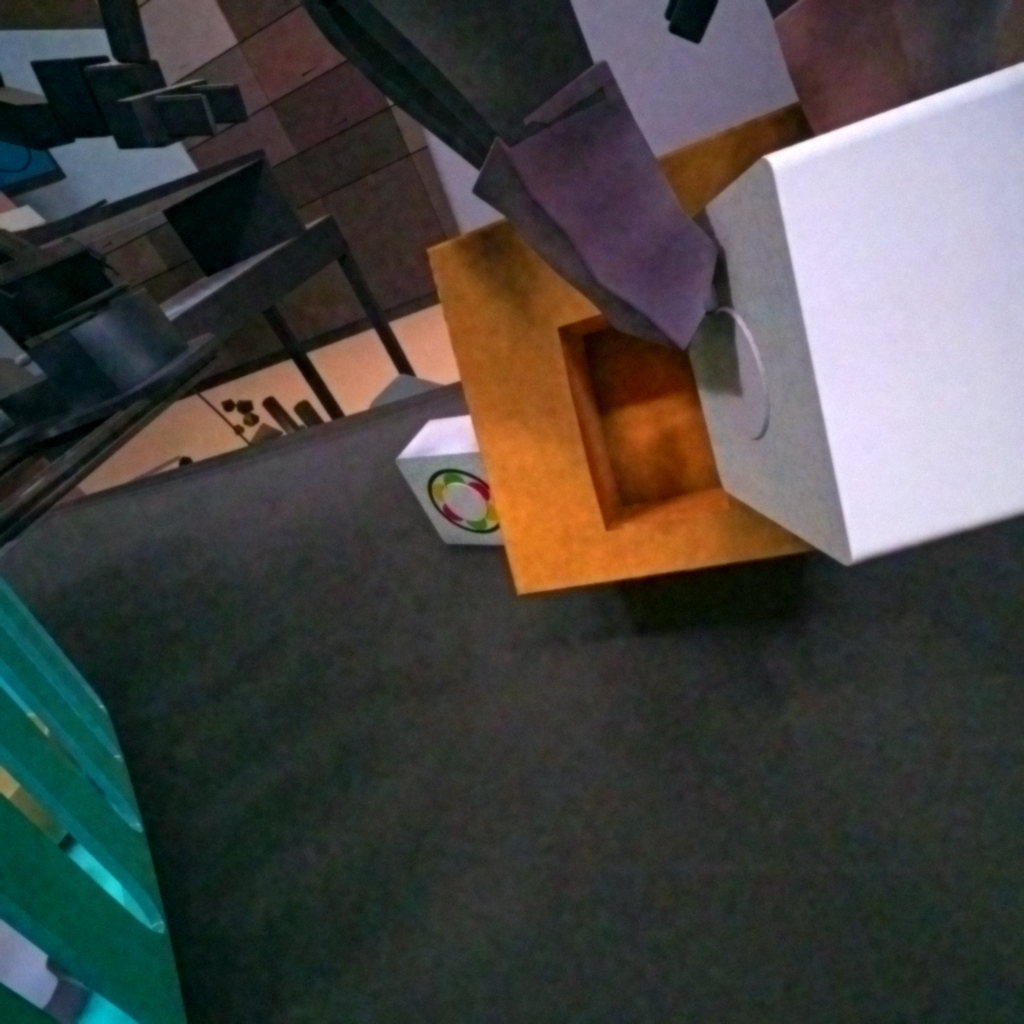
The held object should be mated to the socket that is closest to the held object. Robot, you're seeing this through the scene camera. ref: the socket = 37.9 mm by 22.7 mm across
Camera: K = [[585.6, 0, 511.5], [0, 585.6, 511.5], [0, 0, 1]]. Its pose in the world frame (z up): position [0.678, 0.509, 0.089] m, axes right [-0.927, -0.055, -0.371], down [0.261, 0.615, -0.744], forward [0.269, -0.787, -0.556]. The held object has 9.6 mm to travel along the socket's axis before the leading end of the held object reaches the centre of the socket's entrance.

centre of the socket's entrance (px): (642, 417)
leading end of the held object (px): (764, 349)
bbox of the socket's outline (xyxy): [555, 286, 731, 532]
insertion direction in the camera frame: [0.31, -0.22, 0.93]
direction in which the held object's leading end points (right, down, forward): [0.02, -0.24, 0.97]
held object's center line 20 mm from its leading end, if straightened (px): (780, 342)
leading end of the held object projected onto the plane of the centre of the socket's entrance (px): (758, 352)
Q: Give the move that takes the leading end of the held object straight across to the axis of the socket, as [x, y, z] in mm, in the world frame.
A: [20.4, 0.5, -4.9]
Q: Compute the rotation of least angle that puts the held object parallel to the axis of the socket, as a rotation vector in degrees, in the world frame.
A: [6, 7, -14]
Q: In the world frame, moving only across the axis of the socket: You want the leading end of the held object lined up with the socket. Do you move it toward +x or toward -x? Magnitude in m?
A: 0.0204 m +x
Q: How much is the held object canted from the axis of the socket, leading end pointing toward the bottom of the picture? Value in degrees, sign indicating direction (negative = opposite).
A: -1
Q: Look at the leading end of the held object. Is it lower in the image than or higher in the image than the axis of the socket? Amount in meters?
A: 0.0108 m higher
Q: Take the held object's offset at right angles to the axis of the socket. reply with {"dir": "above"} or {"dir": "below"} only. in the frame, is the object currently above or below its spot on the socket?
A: {"dir": "above"}
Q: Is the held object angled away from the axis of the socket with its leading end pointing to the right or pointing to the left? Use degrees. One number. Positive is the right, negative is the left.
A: -17
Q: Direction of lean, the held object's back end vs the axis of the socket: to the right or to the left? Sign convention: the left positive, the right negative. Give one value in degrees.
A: -17
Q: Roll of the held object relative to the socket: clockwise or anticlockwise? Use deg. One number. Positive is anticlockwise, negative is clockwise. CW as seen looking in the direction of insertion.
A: 3
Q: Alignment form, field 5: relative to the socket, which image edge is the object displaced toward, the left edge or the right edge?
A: Right edge
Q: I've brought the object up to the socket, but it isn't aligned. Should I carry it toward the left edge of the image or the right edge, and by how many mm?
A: The left edge, 17.9 mm
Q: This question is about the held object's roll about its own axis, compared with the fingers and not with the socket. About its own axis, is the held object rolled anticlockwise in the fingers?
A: no
